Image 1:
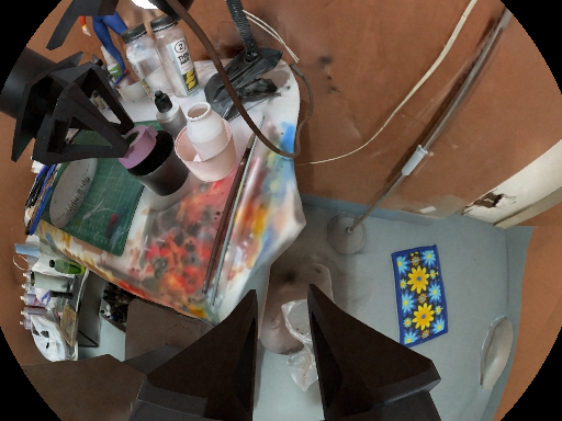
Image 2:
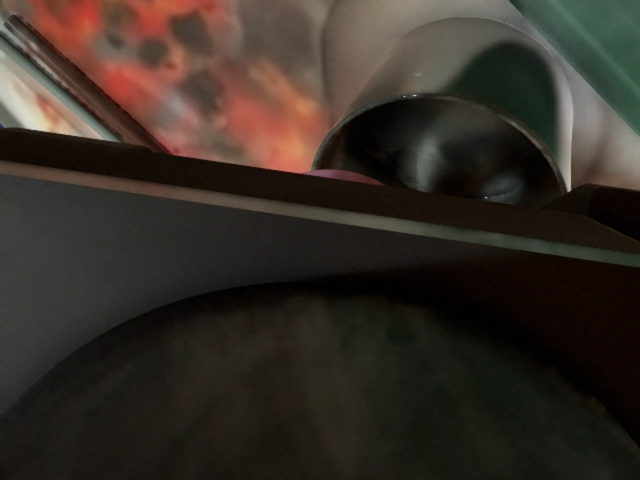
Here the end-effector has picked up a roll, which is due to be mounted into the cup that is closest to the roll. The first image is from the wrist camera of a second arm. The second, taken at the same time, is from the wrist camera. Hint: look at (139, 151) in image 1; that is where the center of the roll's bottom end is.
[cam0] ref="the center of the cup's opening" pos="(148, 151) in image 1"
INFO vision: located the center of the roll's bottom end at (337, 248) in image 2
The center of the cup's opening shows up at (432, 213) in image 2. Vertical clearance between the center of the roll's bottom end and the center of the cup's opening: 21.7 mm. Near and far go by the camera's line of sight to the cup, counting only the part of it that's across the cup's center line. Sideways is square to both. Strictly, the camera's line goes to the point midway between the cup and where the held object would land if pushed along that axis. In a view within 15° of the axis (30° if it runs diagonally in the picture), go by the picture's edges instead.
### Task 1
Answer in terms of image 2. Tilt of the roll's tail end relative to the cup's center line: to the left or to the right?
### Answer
Right

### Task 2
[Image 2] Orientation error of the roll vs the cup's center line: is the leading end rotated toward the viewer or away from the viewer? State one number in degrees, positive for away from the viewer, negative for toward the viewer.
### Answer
7.9

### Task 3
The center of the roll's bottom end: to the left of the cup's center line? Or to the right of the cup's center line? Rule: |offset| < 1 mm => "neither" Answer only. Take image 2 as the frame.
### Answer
Left

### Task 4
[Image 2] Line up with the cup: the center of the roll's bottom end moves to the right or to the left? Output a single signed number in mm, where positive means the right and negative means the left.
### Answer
17.9

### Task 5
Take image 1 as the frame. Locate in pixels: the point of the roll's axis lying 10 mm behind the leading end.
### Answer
(134, 145)

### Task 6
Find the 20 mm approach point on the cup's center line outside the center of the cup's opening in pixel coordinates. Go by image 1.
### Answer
(140, 141)

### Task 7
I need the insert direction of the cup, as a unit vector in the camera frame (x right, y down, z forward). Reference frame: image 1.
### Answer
[0.01, 0.36, 0.93]

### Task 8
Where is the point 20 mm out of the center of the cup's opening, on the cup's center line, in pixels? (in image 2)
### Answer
(415, 263)

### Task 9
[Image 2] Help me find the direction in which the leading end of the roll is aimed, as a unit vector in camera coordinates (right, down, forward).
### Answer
[0.09, -0.55, 0.83]

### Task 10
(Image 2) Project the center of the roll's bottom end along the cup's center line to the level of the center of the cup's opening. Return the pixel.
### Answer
(361, 197)

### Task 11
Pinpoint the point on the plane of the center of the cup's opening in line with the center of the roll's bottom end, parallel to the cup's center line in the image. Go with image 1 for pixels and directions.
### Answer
(150, 163)

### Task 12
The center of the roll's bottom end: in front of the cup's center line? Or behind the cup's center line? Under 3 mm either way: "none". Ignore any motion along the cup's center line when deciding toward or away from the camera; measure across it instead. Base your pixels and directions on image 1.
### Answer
In front
